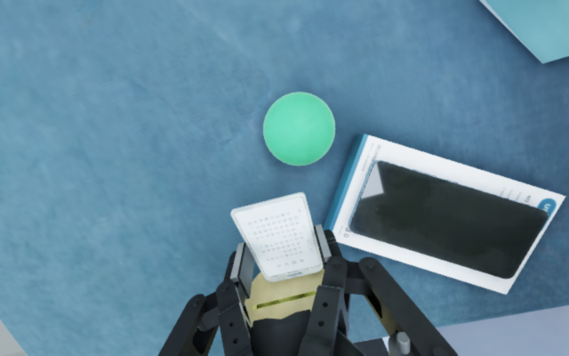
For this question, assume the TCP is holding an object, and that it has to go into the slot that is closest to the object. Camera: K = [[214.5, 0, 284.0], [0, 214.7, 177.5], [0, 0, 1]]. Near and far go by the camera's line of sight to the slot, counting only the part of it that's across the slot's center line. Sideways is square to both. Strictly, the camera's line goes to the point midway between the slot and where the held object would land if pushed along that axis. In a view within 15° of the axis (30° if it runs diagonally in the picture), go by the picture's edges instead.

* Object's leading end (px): x=295, y=276
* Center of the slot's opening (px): x=286, y=299
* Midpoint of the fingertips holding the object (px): x=282, y=244
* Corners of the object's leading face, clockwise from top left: x=272, y=279, x=318, y=269, x=319, y=272, x=272, y=282
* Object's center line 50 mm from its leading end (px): x=282, y=242
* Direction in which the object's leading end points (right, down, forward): [0.25, 0.81, 0.54]
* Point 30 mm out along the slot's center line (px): x=275, y=280
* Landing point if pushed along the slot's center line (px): x=296, y=277
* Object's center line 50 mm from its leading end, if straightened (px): x=278, y=241
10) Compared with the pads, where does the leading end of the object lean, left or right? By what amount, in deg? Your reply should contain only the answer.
0°
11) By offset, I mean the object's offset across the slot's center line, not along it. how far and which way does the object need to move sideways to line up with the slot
17.5 mm left
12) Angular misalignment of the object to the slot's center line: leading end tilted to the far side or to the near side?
Far side
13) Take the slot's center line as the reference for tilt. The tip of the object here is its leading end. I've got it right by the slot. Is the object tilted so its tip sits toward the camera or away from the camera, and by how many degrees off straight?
Tip away from the camera, 3°
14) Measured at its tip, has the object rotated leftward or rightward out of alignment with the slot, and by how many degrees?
Leftward, 3°
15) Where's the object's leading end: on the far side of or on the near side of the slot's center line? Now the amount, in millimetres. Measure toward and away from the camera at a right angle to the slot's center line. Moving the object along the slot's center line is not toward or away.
Far side, 13.1 mm
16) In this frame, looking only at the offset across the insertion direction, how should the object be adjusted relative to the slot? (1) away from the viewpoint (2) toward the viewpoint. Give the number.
2
